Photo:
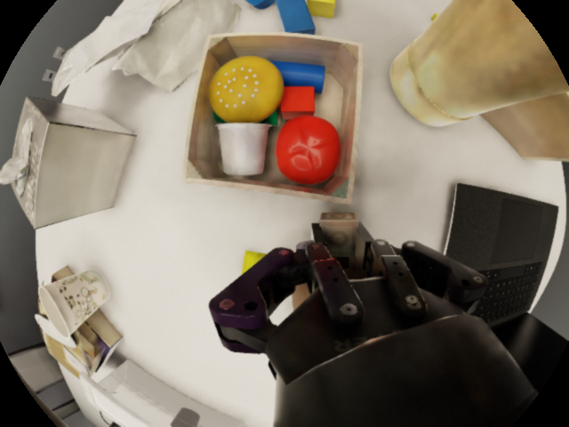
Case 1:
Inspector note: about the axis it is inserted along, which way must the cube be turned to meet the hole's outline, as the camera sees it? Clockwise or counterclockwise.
counterclockwise
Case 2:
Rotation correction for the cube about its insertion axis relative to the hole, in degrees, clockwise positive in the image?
-7
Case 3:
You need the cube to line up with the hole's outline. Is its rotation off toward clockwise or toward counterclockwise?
It's off toward clockwise.
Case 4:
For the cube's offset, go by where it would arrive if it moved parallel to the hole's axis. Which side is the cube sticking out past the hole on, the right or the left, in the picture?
right
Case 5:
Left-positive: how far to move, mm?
2.5 mm
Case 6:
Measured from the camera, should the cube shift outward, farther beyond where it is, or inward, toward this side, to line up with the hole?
Inward
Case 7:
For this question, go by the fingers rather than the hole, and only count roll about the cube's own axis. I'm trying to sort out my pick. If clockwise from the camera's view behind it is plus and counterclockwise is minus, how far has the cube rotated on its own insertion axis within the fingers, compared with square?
9°
